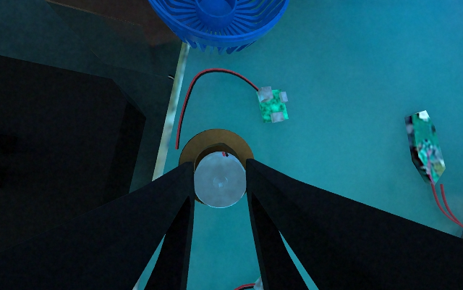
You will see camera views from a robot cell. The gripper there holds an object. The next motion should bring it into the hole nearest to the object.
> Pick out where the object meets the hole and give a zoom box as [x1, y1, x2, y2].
[160, 120, 270, 230]
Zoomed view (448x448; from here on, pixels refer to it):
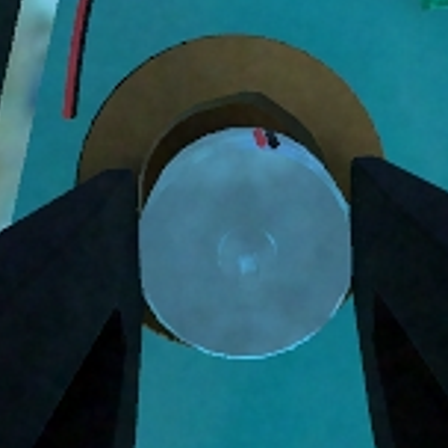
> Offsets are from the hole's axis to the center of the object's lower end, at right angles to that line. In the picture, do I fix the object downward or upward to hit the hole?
Fix it upward in the picture.
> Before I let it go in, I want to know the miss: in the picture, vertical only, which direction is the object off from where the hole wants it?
Down
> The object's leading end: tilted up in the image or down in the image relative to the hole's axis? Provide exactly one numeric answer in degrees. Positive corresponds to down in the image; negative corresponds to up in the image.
-12
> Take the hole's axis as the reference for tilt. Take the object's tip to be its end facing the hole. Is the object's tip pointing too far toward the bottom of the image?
No
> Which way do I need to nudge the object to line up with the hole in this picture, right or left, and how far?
Left, 0.7 mm
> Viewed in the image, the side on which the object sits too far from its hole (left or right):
Right
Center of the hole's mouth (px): [237, 189]
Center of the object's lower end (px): [244, 225]
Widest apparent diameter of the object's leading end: 197 px
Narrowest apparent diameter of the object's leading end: 192 px
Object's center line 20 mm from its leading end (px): [249, 278]
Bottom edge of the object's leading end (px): [243, 321]
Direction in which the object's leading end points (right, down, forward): [-0.08, -0.09, 0.99]
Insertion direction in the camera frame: [-0.15, 0.12, 0.98]
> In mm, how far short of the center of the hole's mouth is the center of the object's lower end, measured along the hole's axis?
Hard to tell from nearly end-on: probably 0 to 11 mm. A look from the side would help.
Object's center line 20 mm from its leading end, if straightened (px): [264, 233]
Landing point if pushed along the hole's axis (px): [242, 224]
